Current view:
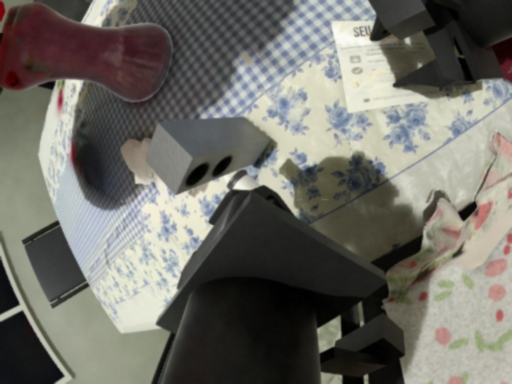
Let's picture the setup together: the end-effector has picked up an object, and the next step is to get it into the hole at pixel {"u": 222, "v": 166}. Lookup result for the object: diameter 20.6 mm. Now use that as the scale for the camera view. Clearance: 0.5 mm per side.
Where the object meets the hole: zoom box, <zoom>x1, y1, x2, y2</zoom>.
<zoom>170, 120, 270, 220</zoom>
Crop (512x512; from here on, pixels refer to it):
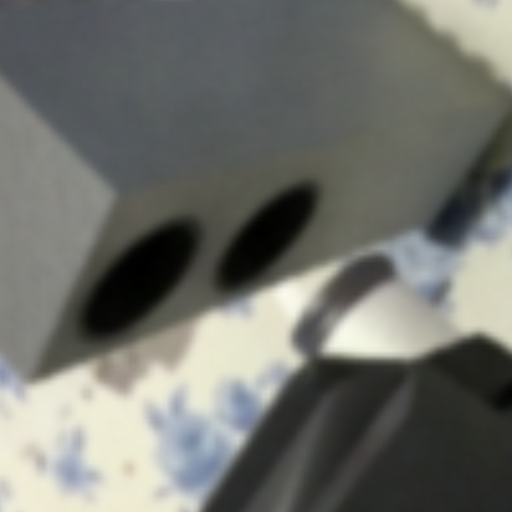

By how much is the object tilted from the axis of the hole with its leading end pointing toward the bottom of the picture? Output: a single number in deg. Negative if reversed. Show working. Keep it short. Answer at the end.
Leading end at (336, 300)
10 mm back along its center line: (381, 342)
If it were straight, that would be at (381, 343)
The difference has a component of 0.1 px toward the top of the picture
At about 6.5 px/mm, that's 0.1 / 6.5 = 0.0 mm
Its tail end leans asin(0.0 / 10) = 0° that way
=> 0
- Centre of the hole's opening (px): (268, 237)
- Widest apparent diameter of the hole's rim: 127 px
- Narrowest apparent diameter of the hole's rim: 44 px
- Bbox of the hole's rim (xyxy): [220, 188, 313, 284]
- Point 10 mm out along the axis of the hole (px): (308, 275)
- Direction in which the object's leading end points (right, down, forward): [-0.72, -0.67, 0.20]
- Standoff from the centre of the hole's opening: 20.0 mm
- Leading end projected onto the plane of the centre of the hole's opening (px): (249, 218)
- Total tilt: 1 degree
